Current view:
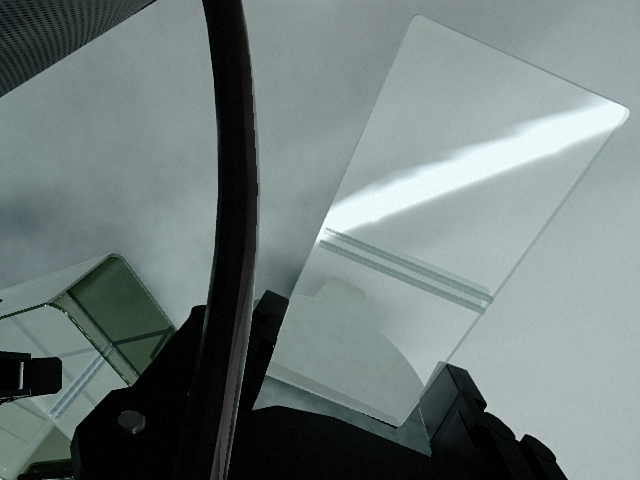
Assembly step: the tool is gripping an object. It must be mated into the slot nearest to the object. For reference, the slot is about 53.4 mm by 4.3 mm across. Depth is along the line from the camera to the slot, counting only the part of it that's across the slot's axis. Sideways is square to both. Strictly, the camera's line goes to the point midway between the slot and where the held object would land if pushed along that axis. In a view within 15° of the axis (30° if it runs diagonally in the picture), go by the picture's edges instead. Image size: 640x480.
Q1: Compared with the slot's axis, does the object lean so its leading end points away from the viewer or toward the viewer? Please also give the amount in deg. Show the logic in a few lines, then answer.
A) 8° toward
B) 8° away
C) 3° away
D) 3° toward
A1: Leading end at (329, 398)
50 mm back along its center line: (396, 282)
If it were straight, that would be at (410, 298)
The difference has a component of 5.4 px away from the viewer
At about 1.88 px/mm, that's 5.4 / 1.88 = 2.9 mm
Its tail end leans asin(2.9 / 50) = 3° that way, so its leading end points toward the viewer
Final answer: D
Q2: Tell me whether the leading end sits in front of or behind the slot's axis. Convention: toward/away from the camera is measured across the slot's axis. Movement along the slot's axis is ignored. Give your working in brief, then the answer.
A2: Leading end at (329, 398), slot at (330, 393)
Gap along the axis ≈ 3.8 mm
Pushed straight in, it lands at (324, 404)
Its miss has a component of 11.8 px toward the viewer
Scale that way ≈ 2.28 px/mm
Offset = 11.8 / 2.28 = 5.2 mm
Final answer: in front
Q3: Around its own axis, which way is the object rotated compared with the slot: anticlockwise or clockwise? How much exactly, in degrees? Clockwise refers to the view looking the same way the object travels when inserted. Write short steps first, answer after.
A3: Across its leading end, its midline runs from (259, 370) to (398, 426)
Matched to the slot, that would run from (259, 371) to (398, 425)
So it's rolled about 1° clockwise
Final answer: 1° clockwise
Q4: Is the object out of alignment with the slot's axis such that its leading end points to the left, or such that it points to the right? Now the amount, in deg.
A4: 7° right
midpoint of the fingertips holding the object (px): (355, 351)
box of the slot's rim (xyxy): [259, 357, 397, 429]
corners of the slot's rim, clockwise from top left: (263, 357), (397, 418), (397, 429), (259, 366)
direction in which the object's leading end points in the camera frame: [-0.36, 0.82, 0.44]
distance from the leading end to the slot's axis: 5.3 mm
